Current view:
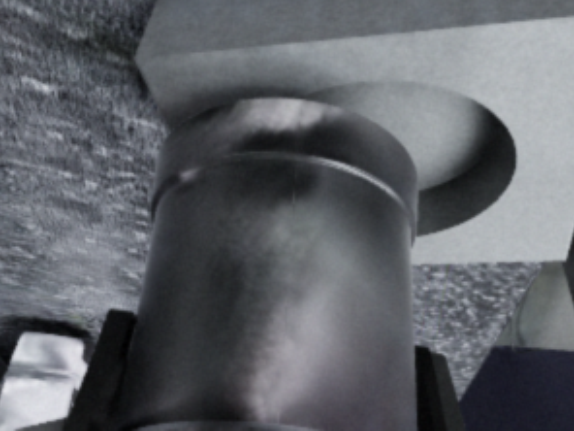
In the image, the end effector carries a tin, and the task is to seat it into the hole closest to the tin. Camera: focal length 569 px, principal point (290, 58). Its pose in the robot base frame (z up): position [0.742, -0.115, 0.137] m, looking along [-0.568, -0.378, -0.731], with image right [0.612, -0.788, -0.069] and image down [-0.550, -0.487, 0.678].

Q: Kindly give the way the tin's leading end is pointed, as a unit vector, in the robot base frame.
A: [0.00, 0.00, -1.00]
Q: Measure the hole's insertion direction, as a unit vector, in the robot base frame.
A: [0.00, 0.00, -1.00]
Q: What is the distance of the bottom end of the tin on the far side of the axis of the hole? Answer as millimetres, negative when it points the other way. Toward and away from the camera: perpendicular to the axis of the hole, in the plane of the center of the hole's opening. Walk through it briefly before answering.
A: Leading end at (285, 183), hole at (379, 171)
Gap along the axis ≈ 8.7 mm
Pushed straight in, it lands at (287, 159)
Its miss has a component of 9.0 px nearer to the camera
Scale that way ≈ 2.01 px/mm
Offset = 9.0 / 2.01 = 4.5 mm
So: -4.5
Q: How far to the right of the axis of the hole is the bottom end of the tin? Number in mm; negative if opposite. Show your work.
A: Leading end at (285, 183), hole at (379, 171)
Gap along the axis ≈ 8.7 mm
Pushed straight in, it lands at (287, 159)
Its miss has a component of 91.5 px to the left
Scale that way ≈ 3.31 px/mm
Offset = 91.5 / 3.31 = 27.6 mm
So: -27.6
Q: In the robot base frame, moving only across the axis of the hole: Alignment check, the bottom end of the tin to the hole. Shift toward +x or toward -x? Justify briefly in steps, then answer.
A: Move to the right ≈ 27.6 mm, along [0.65, -0.76, 0.00]
Move further from the camera ≈ 4.5 mm, along [-0.76, -0.65, 0.00]
x: 27.6 × 0.65 + 4.5 × -0.76 = 14.5 mm
So: +x
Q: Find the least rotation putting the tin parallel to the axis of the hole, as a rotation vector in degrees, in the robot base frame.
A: [0, 0, 0]
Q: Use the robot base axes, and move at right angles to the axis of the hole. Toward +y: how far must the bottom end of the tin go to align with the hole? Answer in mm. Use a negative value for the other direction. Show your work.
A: Move to the right ≈ 27.6 mm, along [0.65, -0.76, 0.00]
Move further from the camera ≈ 4.5 mm, along [-0.76, -0.65, 0.00]
y: 27.6 × -0.76 + 4.5 × -0.65 = -23.9 mm
So: -23.9
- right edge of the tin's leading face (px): (417, 188)
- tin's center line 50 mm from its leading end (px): (269, 369)
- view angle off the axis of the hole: 54°
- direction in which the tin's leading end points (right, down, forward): [0.07, -0.68, 0.73]
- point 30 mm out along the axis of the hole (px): (384, 265)
